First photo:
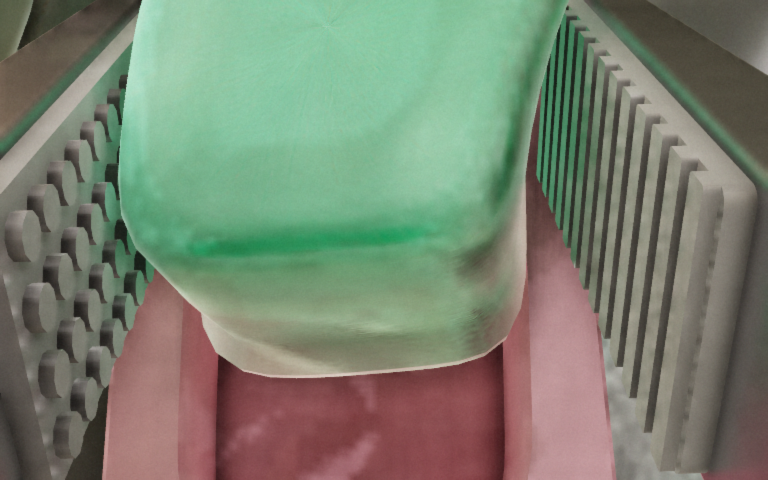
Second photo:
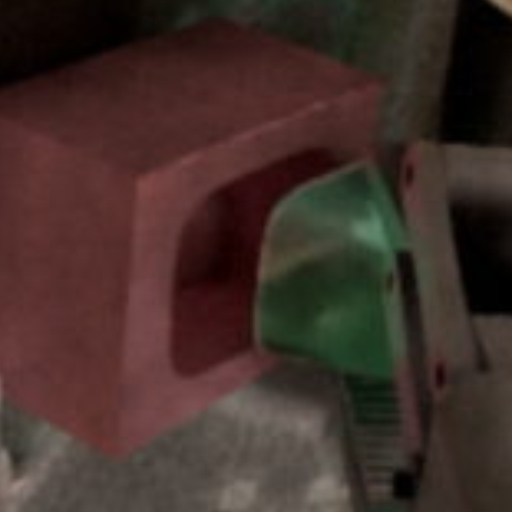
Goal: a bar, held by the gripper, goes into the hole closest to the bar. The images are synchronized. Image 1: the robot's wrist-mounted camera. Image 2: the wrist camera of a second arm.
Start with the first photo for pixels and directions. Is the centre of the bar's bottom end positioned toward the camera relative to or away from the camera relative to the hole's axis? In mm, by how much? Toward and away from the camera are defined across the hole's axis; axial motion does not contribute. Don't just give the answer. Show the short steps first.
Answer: The first photo: leading end at [364, 190], hole at [357, 342]
The second photo: leading end at [331, 252], hole at [253, 263]
Let g be the gap along the axis, d the offset away from the first photo's camera, and s the offset to the right in the first photo
s ≈ 2.4 mm
In the first photo it looks 18.8 mm out along the axis: 0.22 g + 0.98 d - 0.05 s = 18.8
In the second photo it looks 13.6 mm out along the axis: 0.86 g + 0.41 d + 0.31 s = 13.6
Solving: g = 6.4 mm, d = 17.9 mm
=> 17.9 mm away

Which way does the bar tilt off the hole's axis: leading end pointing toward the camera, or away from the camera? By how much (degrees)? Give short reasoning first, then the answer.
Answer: Leading end at [364, 190]
30 mm back along its center line: [359, 86]
If it were straight, that would be at [358, 71]
The difference has a component of 14.6 px toward the camera
At about 9.42 px/mm, that's 14.6 / 9.42 = 1.5 mm
Its back end leans asin(1.5 / 30) = 3° that way, so its leading end points away from the camera
=> 3° away

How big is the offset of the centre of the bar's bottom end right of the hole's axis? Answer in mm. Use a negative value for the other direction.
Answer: +2.4

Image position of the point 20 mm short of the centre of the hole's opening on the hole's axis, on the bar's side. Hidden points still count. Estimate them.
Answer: [352, 301]

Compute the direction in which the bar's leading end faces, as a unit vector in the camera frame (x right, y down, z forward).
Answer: [-0.01, 0.27, 0.96]

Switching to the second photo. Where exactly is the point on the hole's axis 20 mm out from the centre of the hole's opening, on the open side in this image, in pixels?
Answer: [332, 300]

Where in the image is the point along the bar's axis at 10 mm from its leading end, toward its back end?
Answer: [368, 271]

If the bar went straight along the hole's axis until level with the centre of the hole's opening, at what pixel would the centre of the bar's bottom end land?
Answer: [307, 241]

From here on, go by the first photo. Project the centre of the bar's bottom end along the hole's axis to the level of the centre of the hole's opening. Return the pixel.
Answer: [365, 208]

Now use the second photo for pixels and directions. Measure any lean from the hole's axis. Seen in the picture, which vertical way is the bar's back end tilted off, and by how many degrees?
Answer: Down, 2°

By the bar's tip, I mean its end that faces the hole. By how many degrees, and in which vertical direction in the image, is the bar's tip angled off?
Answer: 2° up

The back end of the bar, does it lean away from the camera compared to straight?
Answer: No

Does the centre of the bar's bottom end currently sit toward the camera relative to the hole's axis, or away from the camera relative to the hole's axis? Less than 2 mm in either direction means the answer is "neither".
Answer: Away

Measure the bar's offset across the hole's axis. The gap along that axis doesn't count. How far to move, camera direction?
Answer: 16.0 mm toward the camera.
